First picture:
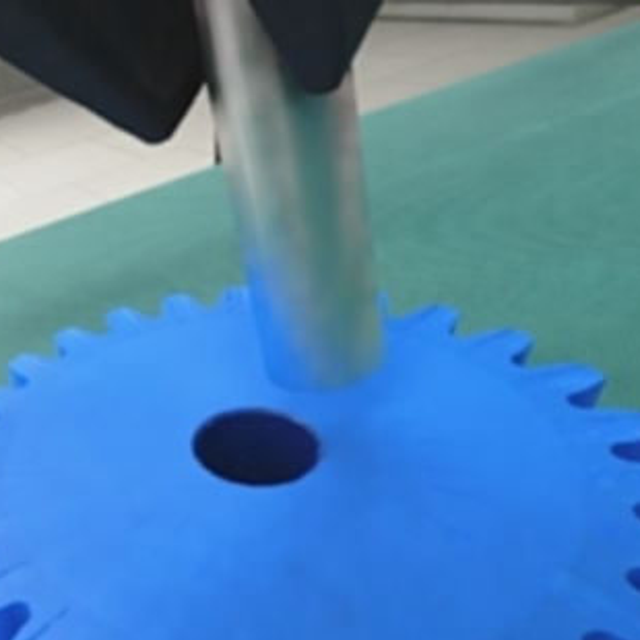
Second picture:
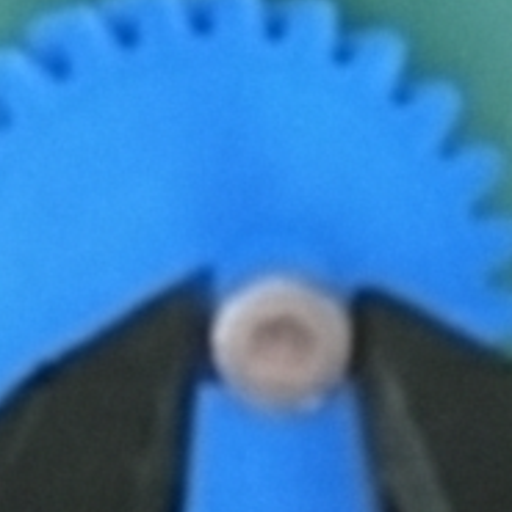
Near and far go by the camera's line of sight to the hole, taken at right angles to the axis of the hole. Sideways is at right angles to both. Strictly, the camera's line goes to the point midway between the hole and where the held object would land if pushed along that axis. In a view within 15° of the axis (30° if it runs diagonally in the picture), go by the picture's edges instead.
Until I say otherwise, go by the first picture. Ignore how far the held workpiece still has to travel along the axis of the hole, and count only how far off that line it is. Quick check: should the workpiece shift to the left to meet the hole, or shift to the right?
It should shift to the left.

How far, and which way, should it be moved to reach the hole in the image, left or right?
6.5 mm left

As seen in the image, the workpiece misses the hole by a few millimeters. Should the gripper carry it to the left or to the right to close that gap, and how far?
To the left, 6.5 mm

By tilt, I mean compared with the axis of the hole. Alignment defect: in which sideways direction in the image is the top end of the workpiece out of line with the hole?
Left

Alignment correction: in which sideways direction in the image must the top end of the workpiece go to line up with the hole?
Right

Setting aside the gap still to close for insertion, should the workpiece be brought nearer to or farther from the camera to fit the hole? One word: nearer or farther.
nearer

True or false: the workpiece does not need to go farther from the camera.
True

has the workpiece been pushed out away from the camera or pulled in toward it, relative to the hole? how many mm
pushed out away from the camera, 4.0 mm

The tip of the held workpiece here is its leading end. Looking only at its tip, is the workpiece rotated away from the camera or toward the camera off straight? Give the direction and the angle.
Toward the camera, 7°

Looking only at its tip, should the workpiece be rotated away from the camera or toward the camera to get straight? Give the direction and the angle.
Away from the camera, 7°

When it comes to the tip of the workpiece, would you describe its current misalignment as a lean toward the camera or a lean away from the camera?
Toward
